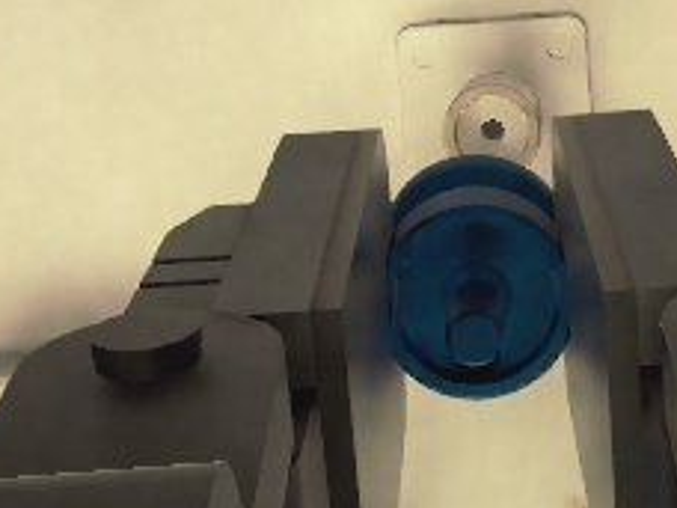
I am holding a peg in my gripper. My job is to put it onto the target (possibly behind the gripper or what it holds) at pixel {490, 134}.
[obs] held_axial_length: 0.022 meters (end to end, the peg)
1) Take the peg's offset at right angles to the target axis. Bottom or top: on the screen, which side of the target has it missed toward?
bottom
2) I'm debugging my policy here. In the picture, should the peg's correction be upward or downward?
Upward
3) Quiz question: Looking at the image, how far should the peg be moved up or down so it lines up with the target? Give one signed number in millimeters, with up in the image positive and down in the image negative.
+6.9 mm
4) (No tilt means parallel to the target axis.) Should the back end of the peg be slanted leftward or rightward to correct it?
It should be slanted leftward.
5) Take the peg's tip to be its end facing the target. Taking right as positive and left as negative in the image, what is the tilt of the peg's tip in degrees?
-4°
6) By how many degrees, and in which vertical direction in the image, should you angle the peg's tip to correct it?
7° down
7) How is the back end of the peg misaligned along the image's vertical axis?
Tilted down
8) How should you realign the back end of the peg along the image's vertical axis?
Tilt it up
